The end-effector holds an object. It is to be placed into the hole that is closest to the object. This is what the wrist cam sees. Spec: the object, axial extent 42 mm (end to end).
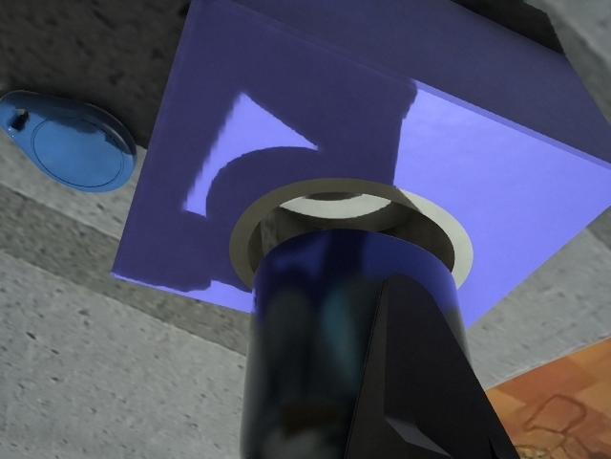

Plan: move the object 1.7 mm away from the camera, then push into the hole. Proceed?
Yes. It's already straight, so go ahead.

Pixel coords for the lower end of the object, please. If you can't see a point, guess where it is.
(354,291)

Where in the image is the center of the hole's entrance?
(351,261)

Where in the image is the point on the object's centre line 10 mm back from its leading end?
(357,338)

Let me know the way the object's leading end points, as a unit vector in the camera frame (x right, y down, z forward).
[0.01, -0.71, 0.71]

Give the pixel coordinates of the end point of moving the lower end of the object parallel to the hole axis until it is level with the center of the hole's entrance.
(352,255)

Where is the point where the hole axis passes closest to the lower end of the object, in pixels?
(353,297)
